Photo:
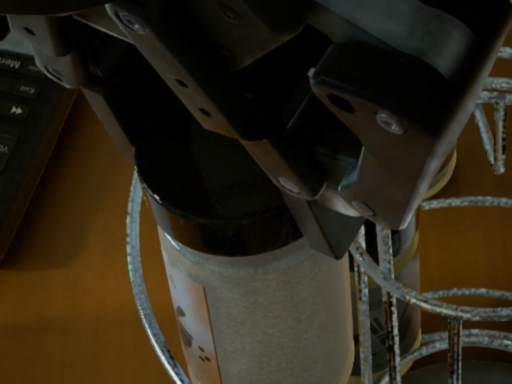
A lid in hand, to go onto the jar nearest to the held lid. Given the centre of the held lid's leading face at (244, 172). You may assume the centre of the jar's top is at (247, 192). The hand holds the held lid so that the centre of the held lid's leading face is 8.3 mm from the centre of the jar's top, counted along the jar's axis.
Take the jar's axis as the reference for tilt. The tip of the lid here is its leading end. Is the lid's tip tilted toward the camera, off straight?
Yes.
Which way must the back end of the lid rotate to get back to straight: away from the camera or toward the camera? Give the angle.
Toward the camera, 2°
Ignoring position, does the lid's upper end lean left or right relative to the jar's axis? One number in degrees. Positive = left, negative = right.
3
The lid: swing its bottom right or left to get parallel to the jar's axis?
Left
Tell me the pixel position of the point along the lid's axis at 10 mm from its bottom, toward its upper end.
(238, 144)
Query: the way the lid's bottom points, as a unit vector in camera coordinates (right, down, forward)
[0.14, 0.59, 0.79]
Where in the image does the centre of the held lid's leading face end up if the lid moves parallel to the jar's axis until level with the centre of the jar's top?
(248, 194)
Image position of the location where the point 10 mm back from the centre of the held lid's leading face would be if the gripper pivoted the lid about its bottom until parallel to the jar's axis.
(240, 145)
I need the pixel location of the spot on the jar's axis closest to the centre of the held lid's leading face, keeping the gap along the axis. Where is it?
(244, 170)
